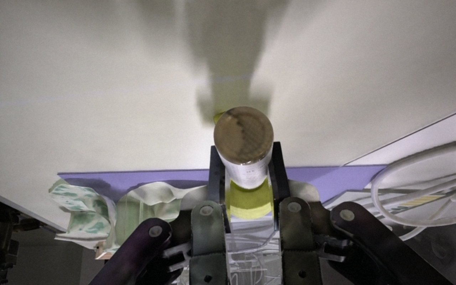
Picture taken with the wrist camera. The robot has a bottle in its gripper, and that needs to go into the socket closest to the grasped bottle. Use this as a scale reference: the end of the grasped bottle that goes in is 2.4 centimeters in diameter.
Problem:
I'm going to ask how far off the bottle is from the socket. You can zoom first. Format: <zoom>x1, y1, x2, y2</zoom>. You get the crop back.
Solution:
<zoom>210, 100, 340, 230</zoom>
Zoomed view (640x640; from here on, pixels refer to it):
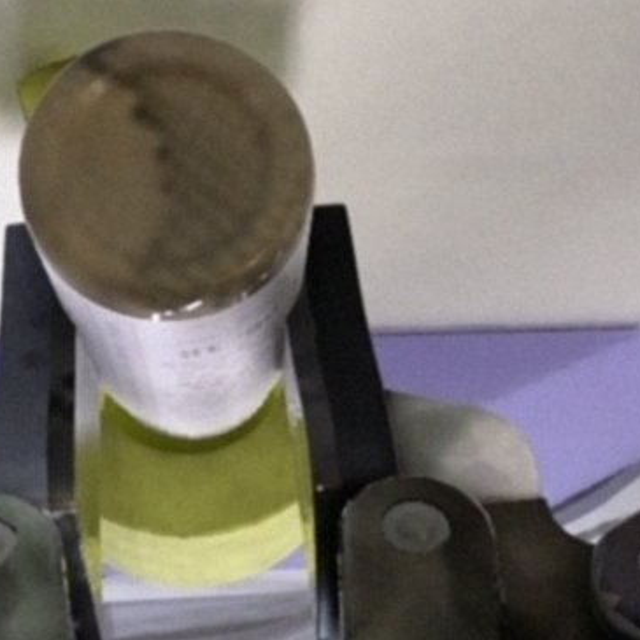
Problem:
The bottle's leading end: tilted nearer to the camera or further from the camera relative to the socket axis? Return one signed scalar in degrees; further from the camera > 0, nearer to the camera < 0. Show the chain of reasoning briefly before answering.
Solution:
If it were straight, the bottle would be seen about 17° from end-on
It's seen about 12° from end-on
Its tail end leans 17 - 12 = 5° nearer to the camera, so its leading end points further from the camera
So: 5
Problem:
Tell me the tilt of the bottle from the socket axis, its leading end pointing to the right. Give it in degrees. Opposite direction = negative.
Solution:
1
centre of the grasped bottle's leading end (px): (191, 353)
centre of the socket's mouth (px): (185, 354)
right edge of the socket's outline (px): (288, 348)
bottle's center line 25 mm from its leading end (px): (185, 305)
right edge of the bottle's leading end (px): (279, 347)
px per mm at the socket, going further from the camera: 8.0
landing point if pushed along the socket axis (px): (191, 356)
